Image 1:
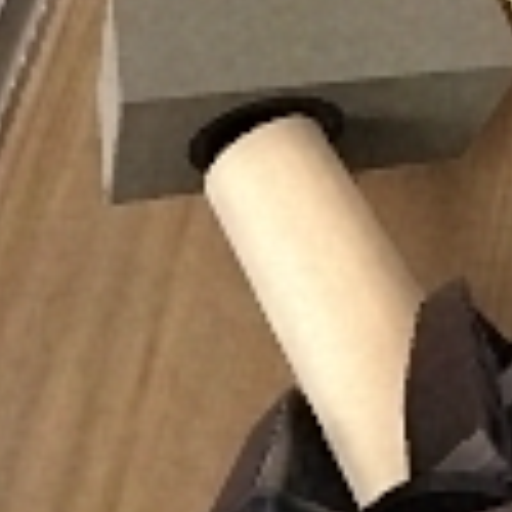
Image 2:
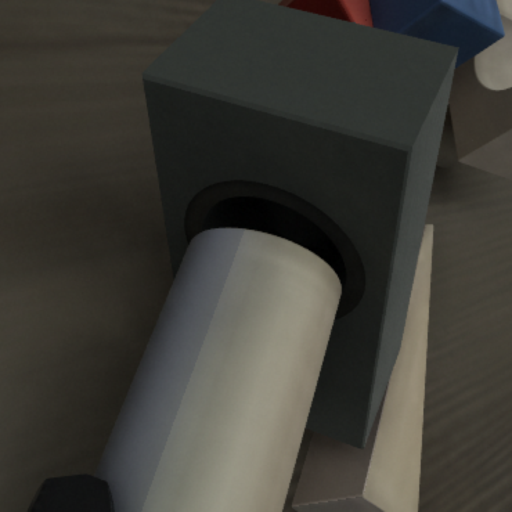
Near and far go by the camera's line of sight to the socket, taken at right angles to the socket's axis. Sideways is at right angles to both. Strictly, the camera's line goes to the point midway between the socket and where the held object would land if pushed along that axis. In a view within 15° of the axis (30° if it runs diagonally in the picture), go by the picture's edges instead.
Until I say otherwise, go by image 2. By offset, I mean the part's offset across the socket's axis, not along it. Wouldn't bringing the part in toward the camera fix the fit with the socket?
No

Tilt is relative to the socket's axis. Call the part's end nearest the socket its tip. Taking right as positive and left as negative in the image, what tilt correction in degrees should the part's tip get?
11°

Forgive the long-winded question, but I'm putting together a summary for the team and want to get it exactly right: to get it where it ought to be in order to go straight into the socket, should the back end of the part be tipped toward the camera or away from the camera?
Toward

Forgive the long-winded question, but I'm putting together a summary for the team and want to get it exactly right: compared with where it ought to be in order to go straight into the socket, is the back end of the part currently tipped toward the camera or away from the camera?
Away
